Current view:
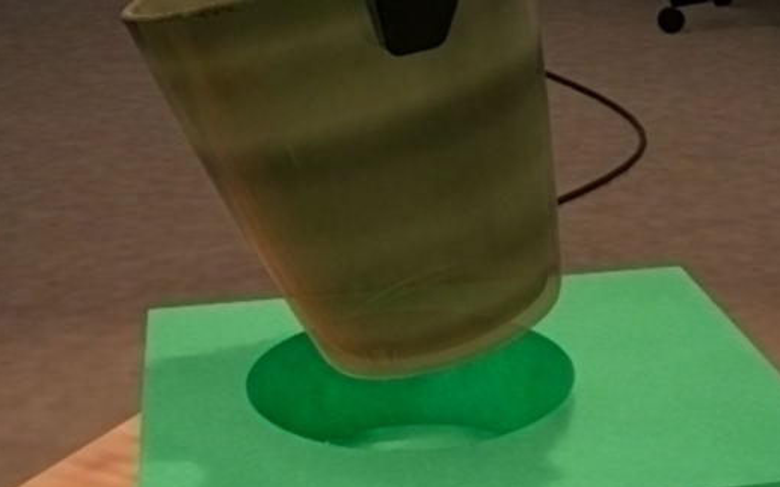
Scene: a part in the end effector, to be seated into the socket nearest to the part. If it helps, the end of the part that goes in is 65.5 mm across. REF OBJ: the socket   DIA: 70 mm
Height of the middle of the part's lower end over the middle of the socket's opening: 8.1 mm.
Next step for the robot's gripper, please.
Tilt the part's back end 16 degrees to the right, pivoting on its bottom. Move the part 7.4 mm to the left and 8.2 mm toward the viewer. Then slide it straight in.
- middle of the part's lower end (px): (444, 322)
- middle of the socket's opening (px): (411, 373)
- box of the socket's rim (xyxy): [246, 311, 575, 450]
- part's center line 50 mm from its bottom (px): (372, 104)
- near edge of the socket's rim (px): (412, 450)
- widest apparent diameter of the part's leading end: 244 px
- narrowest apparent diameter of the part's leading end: 90 px
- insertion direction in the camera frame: [0.00, 0.91, 0.42]
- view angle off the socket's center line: 65 degrees
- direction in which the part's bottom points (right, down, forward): [0.27, 0.87, 0.41]
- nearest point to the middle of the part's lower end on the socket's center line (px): (410, 338)
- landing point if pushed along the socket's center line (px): (445, 356)
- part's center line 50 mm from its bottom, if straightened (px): (438, 95)
